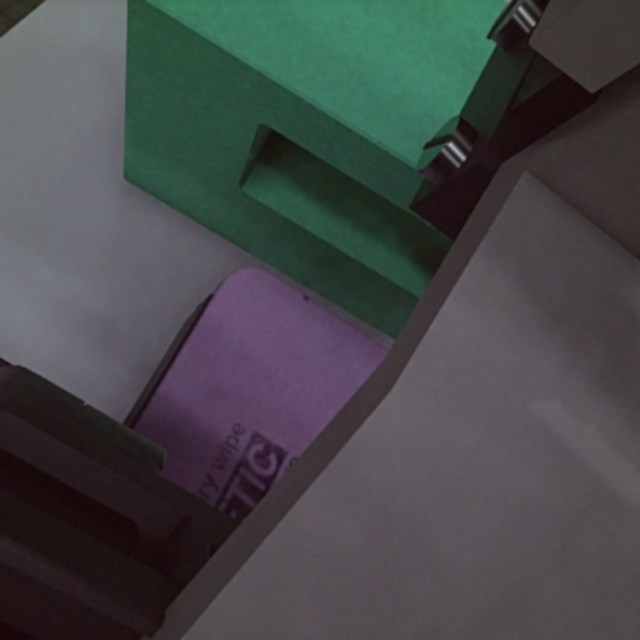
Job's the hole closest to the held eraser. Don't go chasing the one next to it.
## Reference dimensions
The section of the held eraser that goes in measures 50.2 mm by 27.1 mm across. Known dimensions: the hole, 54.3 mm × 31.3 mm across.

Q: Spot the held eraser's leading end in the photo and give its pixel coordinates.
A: [314, 322]
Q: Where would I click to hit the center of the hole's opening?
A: [357, 224]
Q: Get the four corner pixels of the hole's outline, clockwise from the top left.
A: [260, 121], [500, 269], [436, 307], [235, 186]
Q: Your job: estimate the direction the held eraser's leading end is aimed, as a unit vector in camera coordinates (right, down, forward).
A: [0.43, -0.82, 0.38]
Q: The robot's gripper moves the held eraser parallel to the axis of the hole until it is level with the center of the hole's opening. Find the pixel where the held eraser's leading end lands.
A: [345, 266]
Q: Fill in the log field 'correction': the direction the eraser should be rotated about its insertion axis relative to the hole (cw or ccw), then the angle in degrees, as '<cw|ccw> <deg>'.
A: ccw 7
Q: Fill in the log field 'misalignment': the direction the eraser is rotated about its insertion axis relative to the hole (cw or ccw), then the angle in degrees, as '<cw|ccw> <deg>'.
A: cw 7
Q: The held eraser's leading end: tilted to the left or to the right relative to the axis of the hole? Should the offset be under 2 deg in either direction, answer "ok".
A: ok
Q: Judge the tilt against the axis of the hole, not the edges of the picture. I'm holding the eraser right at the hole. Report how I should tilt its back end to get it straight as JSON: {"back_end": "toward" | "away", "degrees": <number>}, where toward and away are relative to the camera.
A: {"back_end": "away", "degrees": 3}
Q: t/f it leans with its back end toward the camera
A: true
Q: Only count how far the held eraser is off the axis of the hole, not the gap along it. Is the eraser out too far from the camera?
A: Yes
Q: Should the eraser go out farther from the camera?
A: No
